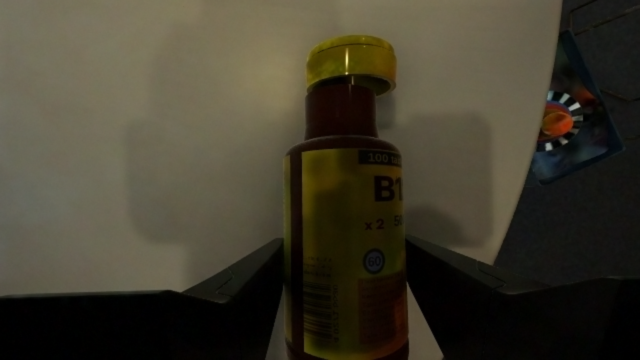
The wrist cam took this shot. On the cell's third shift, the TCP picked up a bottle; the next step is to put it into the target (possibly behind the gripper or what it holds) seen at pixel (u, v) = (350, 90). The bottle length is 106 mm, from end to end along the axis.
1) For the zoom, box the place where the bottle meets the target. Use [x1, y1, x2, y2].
[150, 0, 510, 360]
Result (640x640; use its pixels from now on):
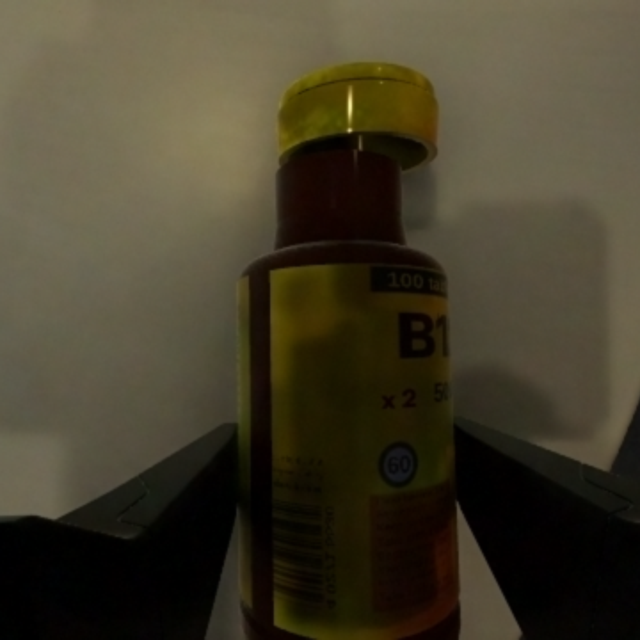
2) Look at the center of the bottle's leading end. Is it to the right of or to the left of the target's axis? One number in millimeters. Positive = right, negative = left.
-4.8
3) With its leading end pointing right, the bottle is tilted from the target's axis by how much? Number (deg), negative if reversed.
0
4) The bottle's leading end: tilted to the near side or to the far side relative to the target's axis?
Far side
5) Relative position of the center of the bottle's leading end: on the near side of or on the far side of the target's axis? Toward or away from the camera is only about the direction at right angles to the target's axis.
Near side
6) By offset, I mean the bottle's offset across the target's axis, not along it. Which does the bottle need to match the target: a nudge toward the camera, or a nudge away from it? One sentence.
It needs a nudge away from the camera.
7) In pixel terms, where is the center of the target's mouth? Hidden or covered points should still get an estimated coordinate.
x=356, y=160
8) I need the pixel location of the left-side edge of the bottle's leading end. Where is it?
x=275, y=181
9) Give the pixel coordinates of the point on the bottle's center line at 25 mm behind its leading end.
x=340, y=278
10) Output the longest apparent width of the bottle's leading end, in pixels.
127 px
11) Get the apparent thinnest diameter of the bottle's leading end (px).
49 px
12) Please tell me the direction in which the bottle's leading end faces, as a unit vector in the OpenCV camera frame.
[-0.02, -1.00, 0.07]
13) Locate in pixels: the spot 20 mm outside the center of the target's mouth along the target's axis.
x=357, y=240
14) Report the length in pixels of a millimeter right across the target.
4.0
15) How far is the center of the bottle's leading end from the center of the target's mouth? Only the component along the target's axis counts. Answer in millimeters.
5.0 mm
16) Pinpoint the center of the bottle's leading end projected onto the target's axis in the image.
x=356, y=180
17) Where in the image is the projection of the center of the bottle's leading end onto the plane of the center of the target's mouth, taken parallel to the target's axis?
x=337, y=157
